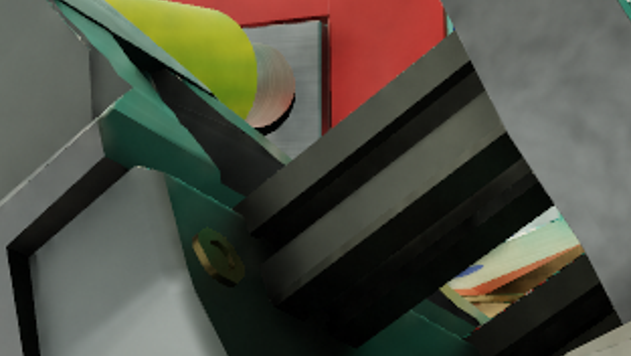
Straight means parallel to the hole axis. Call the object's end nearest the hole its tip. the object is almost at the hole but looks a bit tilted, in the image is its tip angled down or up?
its tip is angled up.
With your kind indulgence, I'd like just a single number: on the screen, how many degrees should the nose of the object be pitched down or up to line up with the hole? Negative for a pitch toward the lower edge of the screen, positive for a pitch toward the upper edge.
-10°
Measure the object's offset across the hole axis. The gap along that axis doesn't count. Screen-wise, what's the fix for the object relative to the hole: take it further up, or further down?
Take it further up on the screen.
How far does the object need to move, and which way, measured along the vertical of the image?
1 mm toward the top
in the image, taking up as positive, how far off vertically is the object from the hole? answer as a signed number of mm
-1 mm
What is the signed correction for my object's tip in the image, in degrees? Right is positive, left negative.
-10°
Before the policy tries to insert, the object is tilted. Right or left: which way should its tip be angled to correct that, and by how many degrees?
Left, 10 degrees
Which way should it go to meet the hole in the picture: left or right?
Left
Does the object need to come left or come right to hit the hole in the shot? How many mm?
Left, 5 mm
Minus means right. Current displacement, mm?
-5 mm
